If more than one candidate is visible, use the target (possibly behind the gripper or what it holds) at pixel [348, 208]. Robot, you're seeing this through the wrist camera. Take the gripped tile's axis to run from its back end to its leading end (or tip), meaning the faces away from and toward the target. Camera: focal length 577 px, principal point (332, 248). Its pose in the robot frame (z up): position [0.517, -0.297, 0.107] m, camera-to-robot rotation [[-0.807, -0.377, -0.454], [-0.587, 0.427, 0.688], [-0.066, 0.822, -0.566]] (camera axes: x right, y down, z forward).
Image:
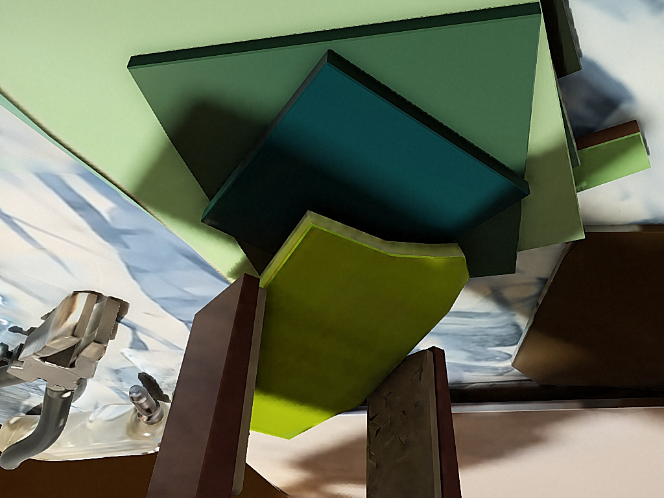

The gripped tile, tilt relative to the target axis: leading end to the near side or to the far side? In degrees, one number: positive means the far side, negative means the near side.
18
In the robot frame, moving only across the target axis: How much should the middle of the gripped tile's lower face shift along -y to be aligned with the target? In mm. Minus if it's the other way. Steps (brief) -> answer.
Move right ≈ 3.9 mm, along [-0.83, -0.56, 0.00]
Move to the far side ≈ -25.7 mm, along [-0.56, 0.83, 0.00]
y: 3.9 × -0.56 + -25.7 × 0.83 = -23.5 mm
So: 23.5
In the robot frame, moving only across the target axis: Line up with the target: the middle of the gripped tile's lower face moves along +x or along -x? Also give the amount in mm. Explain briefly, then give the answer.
Move right ≈ 3.9 mm, along [-0.83, -0.56, 0.00]
Move to the far side ≈ -25.7 mm, along [-0.56, 0.83, 0.00]
x: 3.9 × -0.83 + -25.7 × -0.56 = 11.2 mm
So: 11.2 mm +x
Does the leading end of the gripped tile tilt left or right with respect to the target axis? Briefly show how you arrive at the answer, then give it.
Leading end at (322, 328)
10 mm back along its center line: (329, 360)
If it were straight, that would be at (319, 368)
The difference has a component of 10.1 px right
At about 4.47 px/mm, that's 10.1 / 4.47 = 2.3 mm
Its back end leans asin(2.3 / 10) = 13° that way, so its leading end points left
So: Left
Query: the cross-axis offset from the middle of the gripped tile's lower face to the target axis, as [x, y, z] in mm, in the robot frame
[11.2, -23.5, 0.0]
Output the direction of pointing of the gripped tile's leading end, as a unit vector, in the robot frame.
[0.02, 0.38, -0.93]
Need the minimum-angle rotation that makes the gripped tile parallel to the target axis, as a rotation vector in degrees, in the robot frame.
[-22, 1, 0]
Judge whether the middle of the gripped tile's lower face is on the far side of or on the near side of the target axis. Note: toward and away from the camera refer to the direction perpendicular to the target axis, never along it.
Far side
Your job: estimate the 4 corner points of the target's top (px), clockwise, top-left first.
(327, 61), (533, 195), (362, 296), (185, 220)
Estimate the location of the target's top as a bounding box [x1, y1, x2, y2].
[185, 61, 533, 296]
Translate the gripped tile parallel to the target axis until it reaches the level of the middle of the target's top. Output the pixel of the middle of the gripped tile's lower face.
(327, 270)
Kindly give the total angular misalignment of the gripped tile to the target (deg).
22
